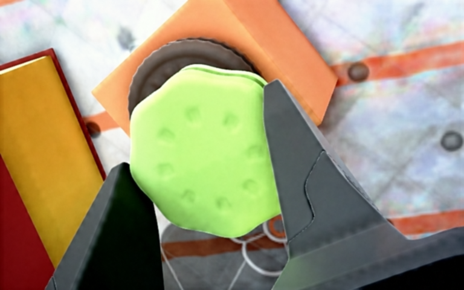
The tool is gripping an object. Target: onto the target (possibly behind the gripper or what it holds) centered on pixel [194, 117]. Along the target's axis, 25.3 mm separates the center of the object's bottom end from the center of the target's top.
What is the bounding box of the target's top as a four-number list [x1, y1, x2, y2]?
[127, 44, 266, 183]

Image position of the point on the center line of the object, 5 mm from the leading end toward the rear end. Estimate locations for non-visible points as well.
[213, 154]

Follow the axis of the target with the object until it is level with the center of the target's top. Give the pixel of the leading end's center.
[242, 117]

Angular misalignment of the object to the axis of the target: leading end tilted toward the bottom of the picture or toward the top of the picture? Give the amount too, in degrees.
0°

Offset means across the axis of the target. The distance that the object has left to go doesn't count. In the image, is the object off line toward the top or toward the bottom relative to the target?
Toward the top

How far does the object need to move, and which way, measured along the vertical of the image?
1.5 mm toward the bottom

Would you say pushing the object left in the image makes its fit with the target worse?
No

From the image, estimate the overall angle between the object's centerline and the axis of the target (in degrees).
1
